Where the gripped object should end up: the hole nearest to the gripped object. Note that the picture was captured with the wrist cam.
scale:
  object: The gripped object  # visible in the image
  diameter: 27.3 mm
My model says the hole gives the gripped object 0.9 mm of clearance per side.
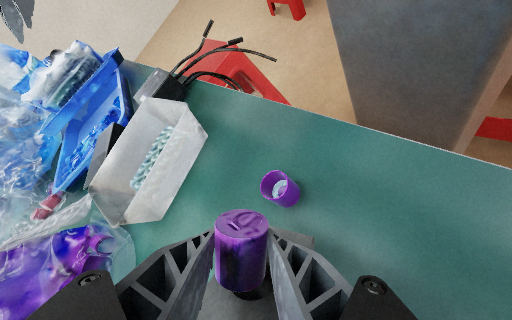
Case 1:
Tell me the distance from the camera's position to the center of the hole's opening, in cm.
13.1 cm
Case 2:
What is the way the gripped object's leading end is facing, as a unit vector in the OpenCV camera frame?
[-0.05, 0.97, 0.25]
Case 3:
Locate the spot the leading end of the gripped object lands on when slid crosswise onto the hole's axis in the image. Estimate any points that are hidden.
(252, 268)
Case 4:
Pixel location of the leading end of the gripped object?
(240, 270)
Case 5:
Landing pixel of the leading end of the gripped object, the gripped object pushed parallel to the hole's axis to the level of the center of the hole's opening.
(241, 275)
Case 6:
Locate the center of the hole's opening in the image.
(253, 273)
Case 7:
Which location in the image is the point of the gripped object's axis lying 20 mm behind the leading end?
(241, 239)
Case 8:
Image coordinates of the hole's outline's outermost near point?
(260, 299)
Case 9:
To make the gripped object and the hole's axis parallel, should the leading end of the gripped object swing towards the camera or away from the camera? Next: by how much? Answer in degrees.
7° away
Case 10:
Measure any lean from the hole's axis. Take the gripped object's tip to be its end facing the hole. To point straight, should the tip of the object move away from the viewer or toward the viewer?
away
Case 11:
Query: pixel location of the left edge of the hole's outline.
(227, 281)
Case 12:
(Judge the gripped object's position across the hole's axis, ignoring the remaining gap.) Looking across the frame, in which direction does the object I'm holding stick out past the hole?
To the left.
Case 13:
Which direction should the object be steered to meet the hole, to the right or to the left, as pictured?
It should be steered to the right.
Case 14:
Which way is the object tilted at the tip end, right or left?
Left
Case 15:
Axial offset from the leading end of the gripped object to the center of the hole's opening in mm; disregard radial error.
3.9 mm
